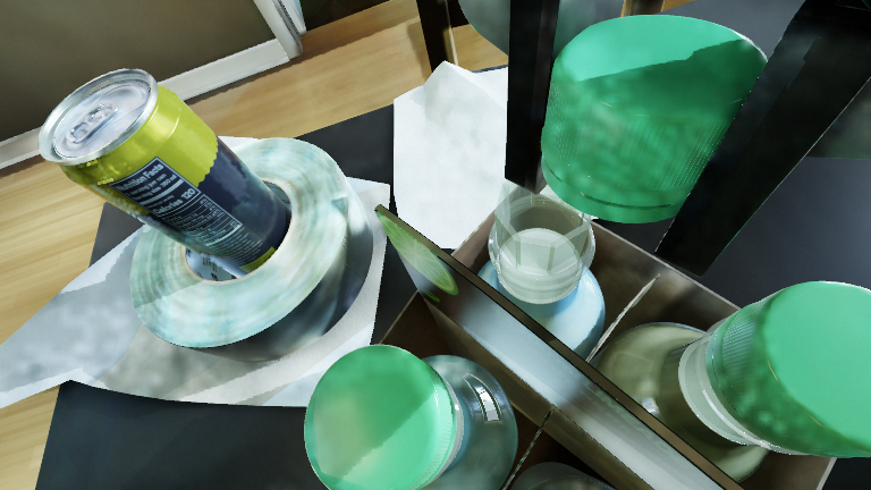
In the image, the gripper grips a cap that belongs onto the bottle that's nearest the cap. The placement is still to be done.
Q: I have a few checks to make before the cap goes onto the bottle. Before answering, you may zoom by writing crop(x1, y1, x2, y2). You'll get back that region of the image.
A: crop(460, 80, 800, 420)
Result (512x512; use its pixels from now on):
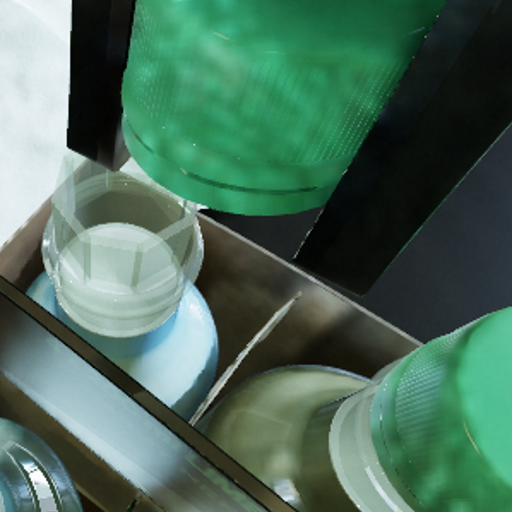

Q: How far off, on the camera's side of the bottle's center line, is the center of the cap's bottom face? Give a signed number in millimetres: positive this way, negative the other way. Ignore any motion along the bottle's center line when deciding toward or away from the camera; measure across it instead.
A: 0.4

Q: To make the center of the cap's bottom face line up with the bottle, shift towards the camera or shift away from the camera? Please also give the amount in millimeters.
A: away, 0.4 mm
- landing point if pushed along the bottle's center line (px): (212, 204)

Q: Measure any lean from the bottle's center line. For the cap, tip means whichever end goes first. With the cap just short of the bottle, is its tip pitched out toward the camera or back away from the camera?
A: Out toward the camera
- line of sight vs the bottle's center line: 33°

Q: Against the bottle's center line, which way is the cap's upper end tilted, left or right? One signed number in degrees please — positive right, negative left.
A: 1
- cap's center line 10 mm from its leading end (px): (267, 49)
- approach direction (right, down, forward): [0.20, 0.45, 0.87]
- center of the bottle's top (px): (125, 187)
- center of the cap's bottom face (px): (239, 128)

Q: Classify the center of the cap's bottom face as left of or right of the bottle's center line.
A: right

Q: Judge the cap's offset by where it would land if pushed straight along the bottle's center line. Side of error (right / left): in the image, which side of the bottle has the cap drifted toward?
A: Right
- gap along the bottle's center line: 16.0 mm
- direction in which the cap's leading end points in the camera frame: [0.12, 0.60, 0.79]
